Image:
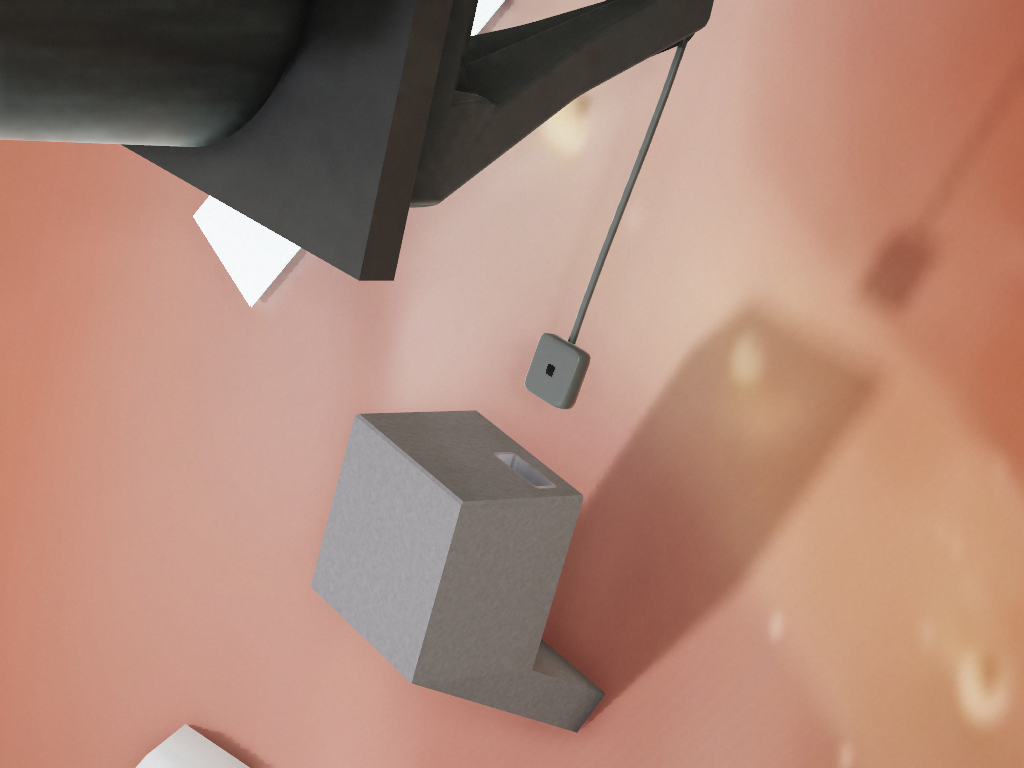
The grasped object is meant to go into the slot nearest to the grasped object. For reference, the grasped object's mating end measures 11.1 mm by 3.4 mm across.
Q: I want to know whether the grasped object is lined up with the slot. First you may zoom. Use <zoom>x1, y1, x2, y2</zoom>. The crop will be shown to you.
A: <zoom>340, 150, 720, 530</zoom>
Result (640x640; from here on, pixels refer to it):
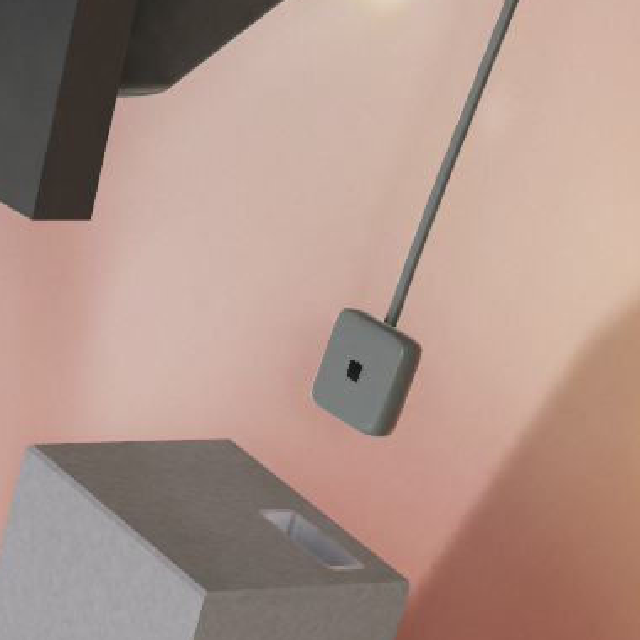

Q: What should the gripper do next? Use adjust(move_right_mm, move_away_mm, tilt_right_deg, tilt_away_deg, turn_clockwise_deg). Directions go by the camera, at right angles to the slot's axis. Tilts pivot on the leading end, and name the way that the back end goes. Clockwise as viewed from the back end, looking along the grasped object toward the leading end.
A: adjust(-0.3, 4.1, -4, -7, 3)

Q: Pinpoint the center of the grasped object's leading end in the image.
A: (347, 422)

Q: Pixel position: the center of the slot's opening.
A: (311, 538)

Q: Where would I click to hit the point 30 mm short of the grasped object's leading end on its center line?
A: (449, 151)

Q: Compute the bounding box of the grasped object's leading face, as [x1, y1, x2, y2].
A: [303, 399, 391, 444]

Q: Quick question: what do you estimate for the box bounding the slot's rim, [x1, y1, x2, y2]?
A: [261, 511, 361, 566]

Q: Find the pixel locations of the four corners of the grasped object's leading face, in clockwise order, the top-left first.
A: (303, 399), (326, 402), (391, 444), (368, 442)

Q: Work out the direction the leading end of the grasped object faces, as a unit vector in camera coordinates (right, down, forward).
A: [-0.34, 0.91, 0.23]

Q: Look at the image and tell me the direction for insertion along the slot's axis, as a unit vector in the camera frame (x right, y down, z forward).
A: [-0.25, 0.90, 0.35]

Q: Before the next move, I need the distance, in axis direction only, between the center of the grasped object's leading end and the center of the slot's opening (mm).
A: 15.2 mm

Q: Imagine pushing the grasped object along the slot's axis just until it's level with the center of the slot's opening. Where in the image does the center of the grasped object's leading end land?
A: (309, 554)

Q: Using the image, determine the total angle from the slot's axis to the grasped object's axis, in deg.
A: 8 degrees
